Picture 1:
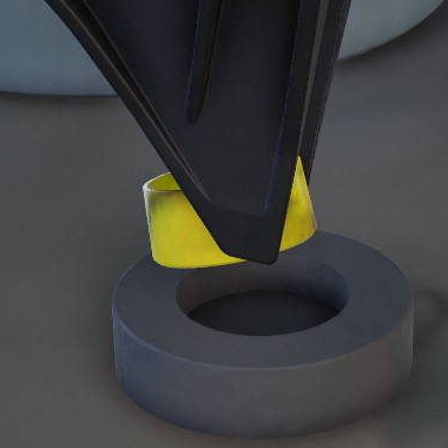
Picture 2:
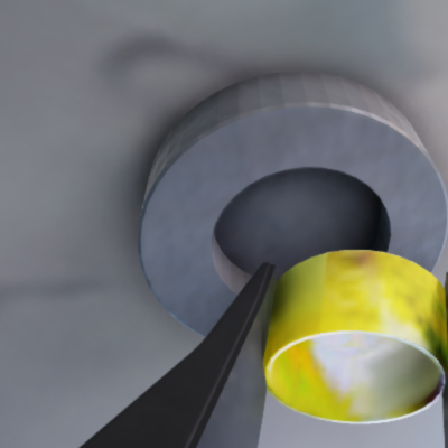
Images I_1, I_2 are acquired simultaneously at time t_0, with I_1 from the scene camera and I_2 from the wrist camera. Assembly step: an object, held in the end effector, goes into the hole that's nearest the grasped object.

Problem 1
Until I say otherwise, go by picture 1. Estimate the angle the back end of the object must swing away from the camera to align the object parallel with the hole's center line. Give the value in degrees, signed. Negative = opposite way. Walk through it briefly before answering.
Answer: If it were straight, the object would be seen about 63° from end-on
It's seen about 78° from end-on
Its back end leans 78 - 63 = 15° further from the camera, so its leading end points nearer to the camera
=> -15

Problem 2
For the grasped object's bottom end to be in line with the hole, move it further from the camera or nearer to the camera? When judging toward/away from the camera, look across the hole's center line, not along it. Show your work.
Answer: Picture 1: leading end at (235, 245), hole at (262, 292)
Picture 2: leading end at (360, 304), hole at (304, 244)
Let g be the gap along the axis, d the offset away from picture 1's camera, and s the offset to the right in picture 1
s ≈ -6.1 mm
In picture 1 it looks 10.9 mm out along the axis: 0.88 g + 0.48 d = 10.9
In picture 2 it looks 9.6 mm across the axis (right is positive): -1.0 d - 0.04 s = 9.6
Solving: g = 17.5 mm, d = -9.4 mm
=> Further

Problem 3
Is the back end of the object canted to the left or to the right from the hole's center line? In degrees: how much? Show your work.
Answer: Leading end at (235, 245)
10 mm back along its center line: (227, 204)
If it were straight, that would be at (234, 207)
The difference has a component of 7.0 px to the left
At about 4.35 px/mm, that's 7.0 / 4.35 = 1.6 mm
Its back end leans asin(1.6 / 10) = 9° that way, so its leading end points to the right
=> 9 deg left

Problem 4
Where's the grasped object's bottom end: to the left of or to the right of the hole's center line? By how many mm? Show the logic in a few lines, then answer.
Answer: Leading end at (235, 245), hole at (262, 292)
Gap along the axis ≈ 17.6 mm
Pushed straight in, it lands at (237, 312)
Its miss has a component of 25.7 px to the left
Scale that way ≈ 4.21 px/mm
Offset = 25.7 / 4.21 = 6.1 mm
=> 6.1 mm left
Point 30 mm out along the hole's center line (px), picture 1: (260, 179)
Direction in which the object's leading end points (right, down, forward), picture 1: [0.18, 0.96, 0.19]
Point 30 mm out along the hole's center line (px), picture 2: (321, 338)
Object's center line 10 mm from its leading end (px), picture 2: (358, 345)
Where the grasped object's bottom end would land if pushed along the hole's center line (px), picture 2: (347, 254)
